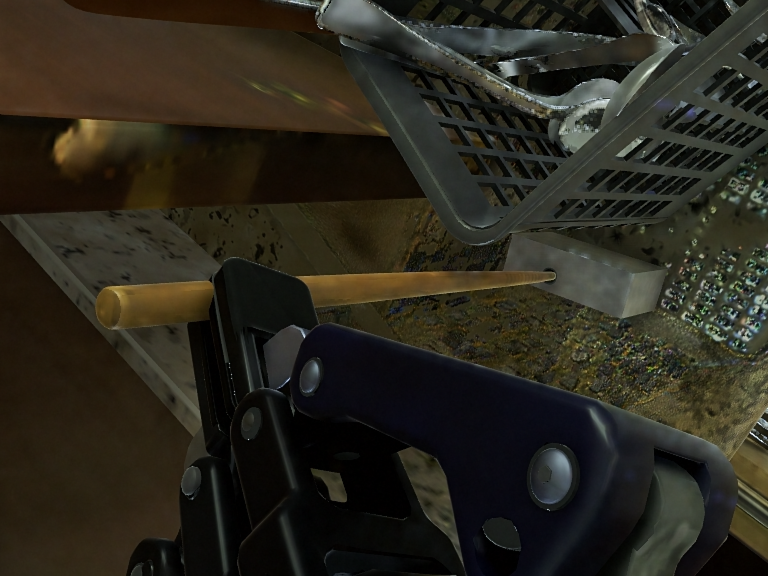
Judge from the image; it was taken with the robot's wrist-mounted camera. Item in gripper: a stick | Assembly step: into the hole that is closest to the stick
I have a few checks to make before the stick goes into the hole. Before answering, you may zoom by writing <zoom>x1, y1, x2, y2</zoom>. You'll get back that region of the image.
<zoom>490, 230, 590, 330</zoom>
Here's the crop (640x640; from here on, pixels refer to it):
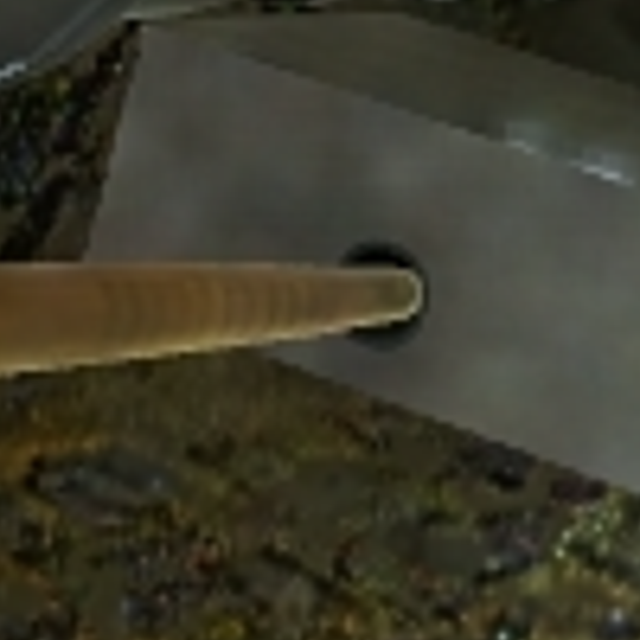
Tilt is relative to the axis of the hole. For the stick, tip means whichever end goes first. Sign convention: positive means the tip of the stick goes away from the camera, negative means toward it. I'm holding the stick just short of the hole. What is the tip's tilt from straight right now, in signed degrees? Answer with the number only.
6
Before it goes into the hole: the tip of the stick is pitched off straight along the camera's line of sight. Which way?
Away from the lens
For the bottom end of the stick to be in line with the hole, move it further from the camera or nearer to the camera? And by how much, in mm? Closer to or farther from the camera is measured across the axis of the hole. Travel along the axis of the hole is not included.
2.1 mm further
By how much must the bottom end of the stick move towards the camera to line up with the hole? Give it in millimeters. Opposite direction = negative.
-2.1
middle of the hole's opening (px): [379, 295]
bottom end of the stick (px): [399, 292]
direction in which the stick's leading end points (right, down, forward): [0.53, -0.04, 0.84]
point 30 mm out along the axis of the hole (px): [158, 322]
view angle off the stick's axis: 20°
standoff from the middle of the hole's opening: 1.2 mm
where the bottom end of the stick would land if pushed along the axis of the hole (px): [407, 291]
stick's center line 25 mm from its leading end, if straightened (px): [217, 315]
